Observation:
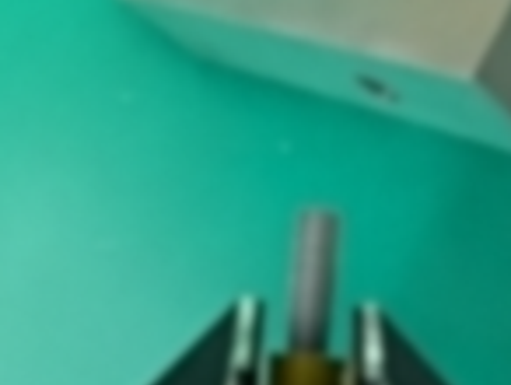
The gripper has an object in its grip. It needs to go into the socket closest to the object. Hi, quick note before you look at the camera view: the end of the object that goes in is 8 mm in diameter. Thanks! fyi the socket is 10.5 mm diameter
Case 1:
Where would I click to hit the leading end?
(320, 212)

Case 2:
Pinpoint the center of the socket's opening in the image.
(376, 88)

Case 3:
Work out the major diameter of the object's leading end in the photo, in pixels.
43 px

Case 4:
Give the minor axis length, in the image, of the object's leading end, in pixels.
8 px

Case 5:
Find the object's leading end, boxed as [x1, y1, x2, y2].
[298, 208, 341, 216]

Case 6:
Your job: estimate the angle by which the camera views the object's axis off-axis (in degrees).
80°

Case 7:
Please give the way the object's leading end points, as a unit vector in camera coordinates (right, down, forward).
[0.08, -0.98, 0.21]

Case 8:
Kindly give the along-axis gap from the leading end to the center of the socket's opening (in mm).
26.8 mm

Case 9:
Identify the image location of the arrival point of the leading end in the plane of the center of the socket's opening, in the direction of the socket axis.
(388, 88)

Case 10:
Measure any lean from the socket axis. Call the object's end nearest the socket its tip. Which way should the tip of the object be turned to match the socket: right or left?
Right

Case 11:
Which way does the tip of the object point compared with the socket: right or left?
Left

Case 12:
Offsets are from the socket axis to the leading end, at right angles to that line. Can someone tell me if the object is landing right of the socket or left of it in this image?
It's landing right of it.

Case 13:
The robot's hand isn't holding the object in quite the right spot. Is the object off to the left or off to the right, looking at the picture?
It's off to the right.

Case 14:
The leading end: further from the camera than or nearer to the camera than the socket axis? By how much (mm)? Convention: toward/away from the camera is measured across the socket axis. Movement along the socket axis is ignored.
Can't tell exactly from this view: probably between 7.0 mm nearer and 6.0 mm further. A closer look or another angle would help.
